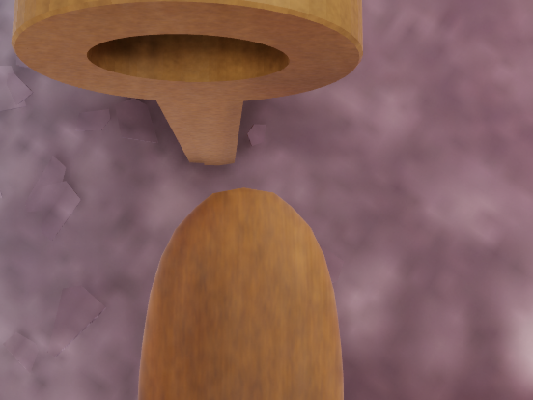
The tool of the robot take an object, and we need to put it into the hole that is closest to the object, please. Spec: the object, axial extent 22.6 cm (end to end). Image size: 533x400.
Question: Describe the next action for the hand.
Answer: Swing the object's rear end 8.8 degrees closer to the camera, pivoting on its leading end. Shift the object 8.9 mm left and 4.1 mm farther from the camera. Then slide it straight in.

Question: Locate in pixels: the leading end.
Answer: x=244, y=187

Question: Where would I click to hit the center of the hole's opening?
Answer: x=188, y=59

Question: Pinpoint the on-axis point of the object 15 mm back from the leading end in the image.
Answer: x=243, y=292

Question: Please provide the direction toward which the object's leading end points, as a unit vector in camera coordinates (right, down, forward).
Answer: [0.01, -0.99, 0.14]

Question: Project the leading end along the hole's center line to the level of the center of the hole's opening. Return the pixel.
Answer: x=246, y=53
